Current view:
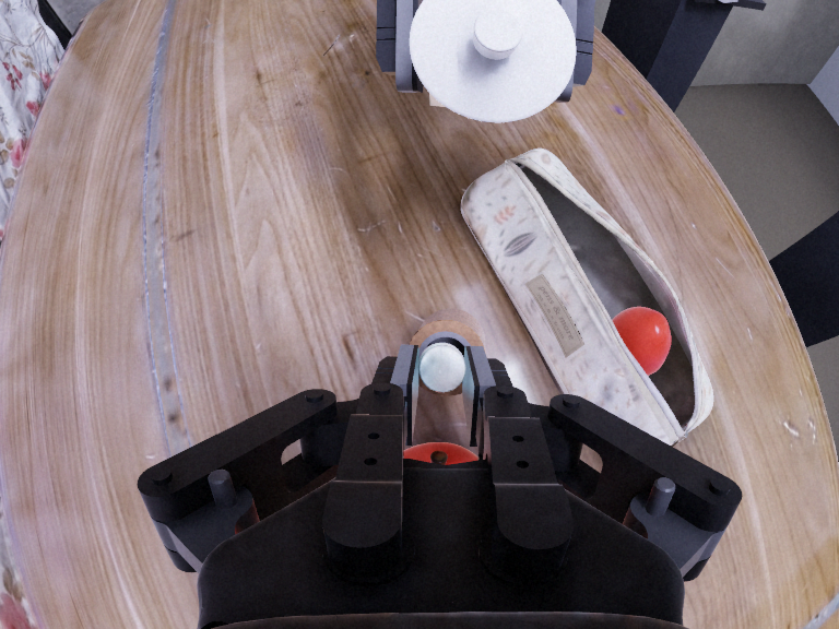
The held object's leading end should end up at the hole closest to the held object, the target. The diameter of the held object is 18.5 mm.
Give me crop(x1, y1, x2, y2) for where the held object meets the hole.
crop(400, 310, 510, 420)
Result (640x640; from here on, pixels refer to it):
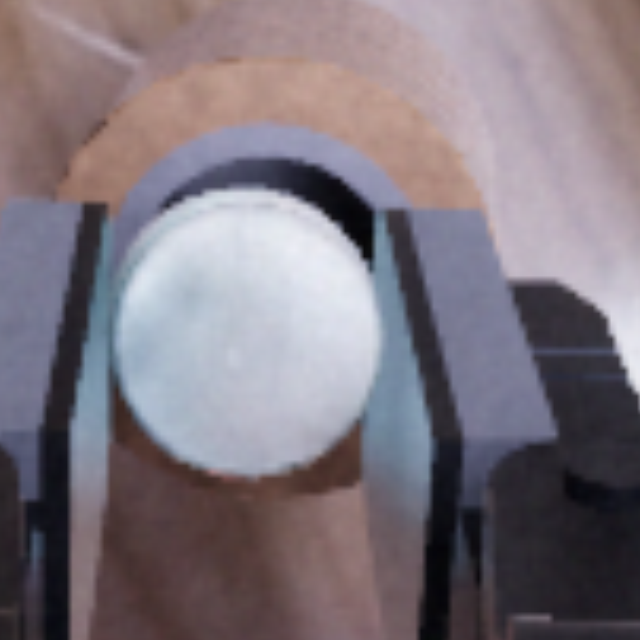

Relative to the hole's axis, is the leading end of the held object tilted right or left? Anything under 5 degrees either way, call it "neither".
neither

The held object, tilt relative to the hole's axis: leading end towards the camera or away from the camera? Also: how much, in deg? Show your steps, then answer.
If it were straight, the held object would be seen about 18° from end-on
It's seen about 4° from end-on
Its tail end leans 18 - 4 = 14° towards the camera, so its leading end points away from the camera
Final answer: 14 degrees away

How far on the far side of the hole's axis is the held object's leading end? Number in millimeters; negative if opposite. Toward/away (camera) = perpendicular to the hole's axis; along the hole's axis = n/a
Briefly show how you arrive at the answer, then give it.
Leading end at x=242, y=324, hole at x=267, y=285
Gap along the axis ≈ 15.3 mm
Pushed straight in, it lands at x=261, y=264
Its miss has a component of 18.6 px towards the camera
Scale that way ≈ 12.97 px/mm
Offset = 18.6 / 12.97 = 1.4 mm
Final answer: -1.4

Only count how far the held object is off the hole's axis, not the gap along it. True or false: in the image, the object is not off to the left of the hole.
False

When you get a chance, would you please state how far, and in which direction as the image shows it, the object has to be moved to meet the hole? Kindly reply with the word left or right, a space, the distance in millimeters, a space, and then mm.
right 0.8 mm

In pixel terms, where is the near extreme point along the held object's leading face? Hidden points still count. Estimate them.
x=282, y=193

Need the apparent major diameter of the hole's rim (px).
265

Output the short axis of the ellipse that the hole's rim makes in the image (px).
253

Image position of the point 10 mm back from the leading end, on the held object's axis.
x=244, y=333

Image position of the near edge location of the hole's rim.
x=306, y=162

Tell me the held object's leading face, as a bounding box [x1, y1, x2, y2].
[106, 188, 377, 458]

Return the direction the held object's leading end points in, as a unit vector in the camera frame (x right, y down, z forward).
[0.04, 0.07, 1.00]

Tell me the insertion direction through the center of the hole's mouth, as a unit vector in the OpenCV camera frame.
[0.15, -0.17, 0.97]
